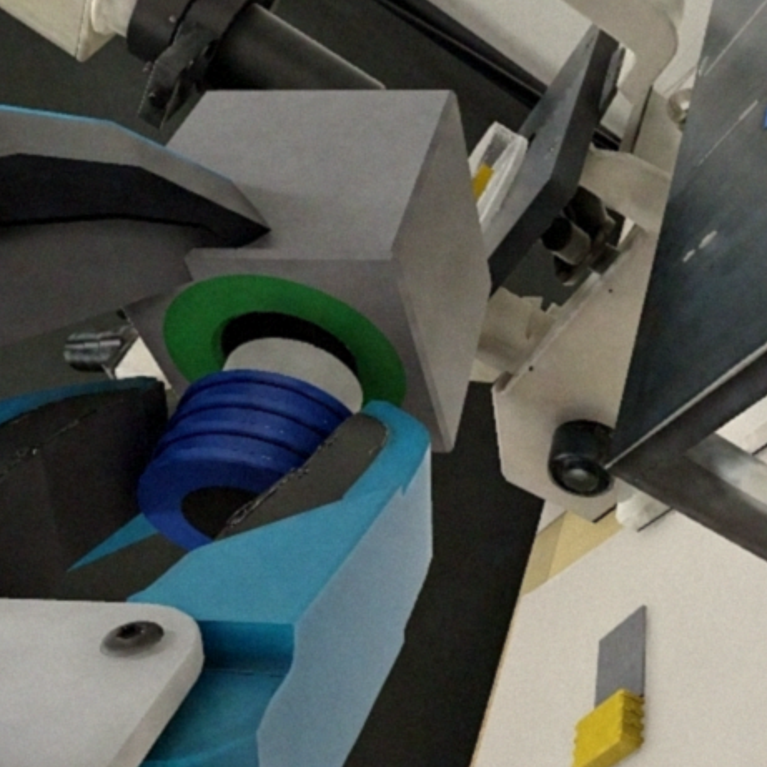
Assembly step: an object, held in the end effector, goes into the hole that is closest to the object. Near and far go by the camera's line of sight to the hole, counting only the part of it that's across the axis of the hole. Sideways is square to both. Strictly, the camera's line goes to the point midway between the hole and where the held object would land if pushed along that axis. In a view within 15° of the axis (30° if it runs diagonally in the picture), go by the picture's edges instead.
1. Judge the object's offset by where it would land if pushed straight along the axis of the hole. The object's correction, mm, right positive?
-4 mm

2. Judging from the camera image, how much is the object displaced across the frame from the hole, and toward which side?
4 mm toward the right
